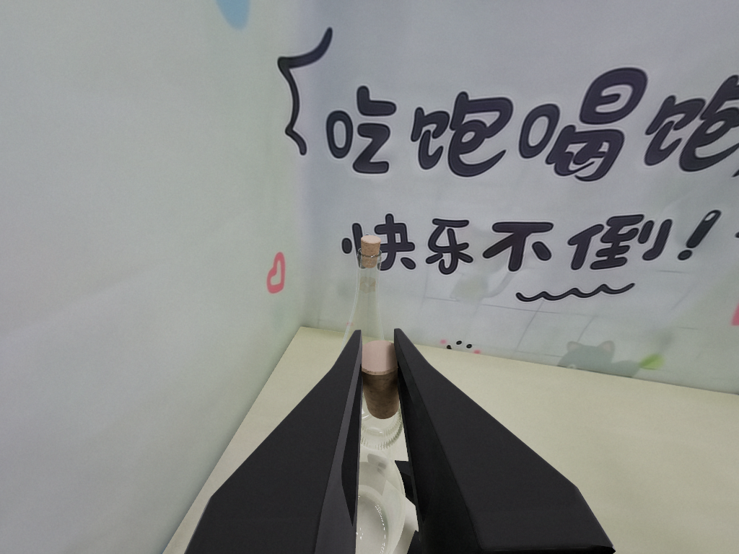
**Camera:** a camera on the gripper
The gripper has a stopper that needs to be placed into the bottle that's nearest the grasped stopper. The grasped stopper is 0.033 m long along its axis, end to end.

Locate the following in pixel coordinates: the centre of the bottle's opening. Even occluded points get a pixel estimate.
[377, 407]

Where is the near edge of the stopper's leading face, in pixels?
[380, 420]

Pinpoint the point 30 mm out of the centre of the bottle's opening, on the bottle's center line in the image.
[382, 375]

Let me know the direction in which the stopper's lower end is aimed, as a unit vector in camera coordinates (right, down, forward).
[0.09, 0.92, 0.38]

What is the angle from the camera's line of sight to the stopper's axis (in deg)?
38°

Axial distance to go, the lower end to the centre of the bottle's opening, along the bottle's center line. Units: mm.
12.7 mm

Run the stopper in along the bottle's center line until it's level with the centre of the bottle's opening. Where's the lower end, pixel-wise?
[381, 417]

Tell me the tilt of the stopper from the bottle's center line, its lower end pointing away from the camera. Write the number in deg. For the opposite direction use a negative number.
-7

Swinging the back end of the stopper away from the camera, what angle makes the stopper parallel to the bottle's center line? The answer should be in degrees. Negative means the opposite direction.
-7

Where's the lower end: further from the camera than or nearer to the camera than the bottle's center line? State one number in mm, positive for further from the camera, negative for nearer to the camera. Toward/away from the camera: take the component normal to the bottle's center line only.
-4.8

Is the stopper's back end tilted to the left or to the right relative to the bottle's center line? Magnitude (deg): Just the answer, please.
left, 10°

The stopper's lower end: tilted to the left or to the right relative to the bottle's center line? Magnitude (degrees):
right, 10°

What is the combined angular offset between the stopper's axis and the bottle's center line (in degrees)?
12°
